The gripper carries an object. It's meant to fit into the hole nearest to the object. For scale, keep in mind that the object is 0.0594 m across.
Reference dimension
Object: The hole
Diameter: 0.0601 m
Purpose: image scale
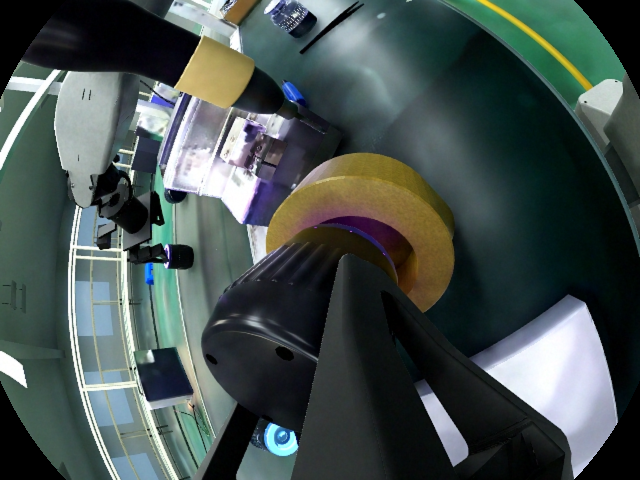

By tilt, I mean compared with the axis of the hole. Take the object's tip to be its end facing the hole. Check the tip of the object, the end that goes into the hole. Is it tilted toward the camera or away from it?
Away from it
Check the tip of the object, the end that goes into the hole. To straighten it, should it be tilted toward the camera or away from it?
Toward the camera
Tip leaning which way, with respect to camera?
Away from the camera.
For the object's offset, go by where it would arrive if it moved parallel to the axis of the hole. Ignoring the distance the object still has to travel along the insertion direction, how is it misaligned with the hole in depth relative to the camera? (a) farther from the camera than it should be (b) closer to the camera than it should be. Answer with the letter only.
a
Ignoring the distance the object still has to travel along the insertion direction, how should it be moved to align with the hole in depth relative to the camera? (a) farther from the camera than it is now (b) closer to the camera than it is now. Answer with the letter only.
b
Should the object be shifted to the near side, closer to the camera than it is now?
Yes
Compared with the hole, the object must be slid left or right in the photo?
Right
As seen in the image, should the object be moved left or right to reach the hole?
Right
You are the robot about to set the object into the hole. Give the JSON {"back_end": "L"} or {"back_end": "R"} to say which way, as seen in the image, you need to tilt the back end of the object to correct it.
{"back_end": "R"}
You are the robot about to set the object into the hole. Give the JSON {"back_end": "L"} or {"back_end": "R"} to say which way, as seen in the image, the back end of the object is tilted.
{"back_end": "L"}
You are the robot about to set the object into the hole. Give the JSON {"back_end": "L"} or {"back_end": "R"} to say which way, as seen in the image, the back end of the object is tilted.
{"back_end": "L"}
